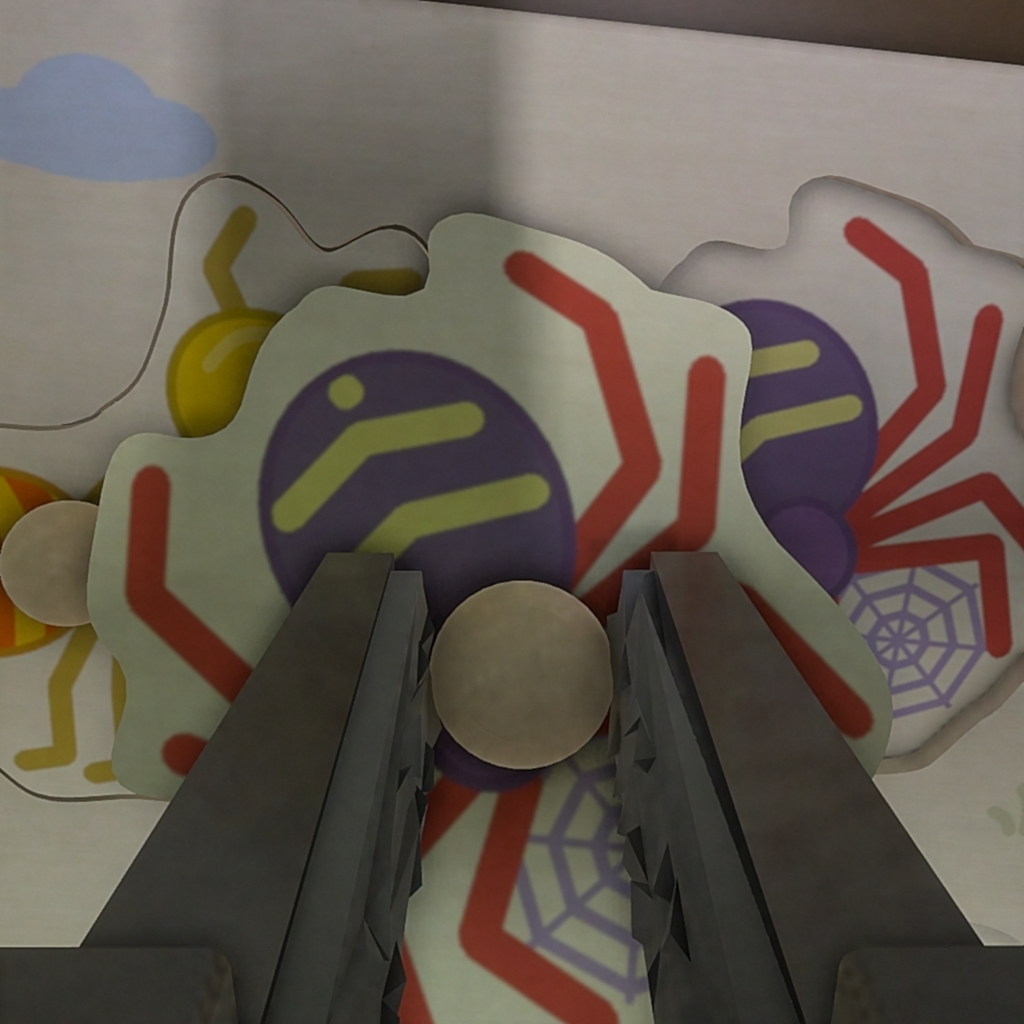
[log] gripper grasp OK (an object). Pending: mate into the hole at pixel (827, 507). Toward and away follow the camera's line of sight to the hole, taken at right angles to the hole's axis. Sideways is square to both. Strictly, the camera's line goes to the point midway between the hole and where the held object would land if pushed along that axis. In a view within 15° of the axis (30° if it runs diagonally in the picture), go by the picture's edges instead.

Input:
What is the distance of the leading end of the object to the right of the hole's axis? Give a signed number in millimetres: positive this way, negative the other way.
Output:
-31.1

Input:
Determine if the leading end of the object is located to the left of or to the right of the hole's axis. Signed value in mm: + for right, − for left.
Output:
-31.1

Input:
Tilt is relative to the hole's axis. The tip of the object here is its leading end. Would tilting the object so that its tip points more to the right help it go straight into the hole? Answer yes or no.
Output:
yes

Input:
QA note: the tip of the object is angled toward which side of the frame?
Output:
Left

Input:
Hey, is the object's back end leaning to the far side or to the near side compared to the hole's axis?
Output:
near side

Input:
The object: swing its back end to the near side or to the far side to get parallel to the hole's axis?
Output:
far side
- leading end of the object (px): (497, 624)
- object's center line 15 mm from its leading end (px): (496, 613)
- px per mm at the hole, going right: 9.6
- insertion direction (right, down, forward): [0.00, -0.25, 0.97]
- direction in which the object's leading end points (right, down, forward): [-0.01, 0.16, 0.99]
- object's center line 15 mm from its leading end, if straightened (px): (494, 707)
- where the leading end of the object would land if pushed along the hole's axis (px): (501, 526)
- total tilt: 23°
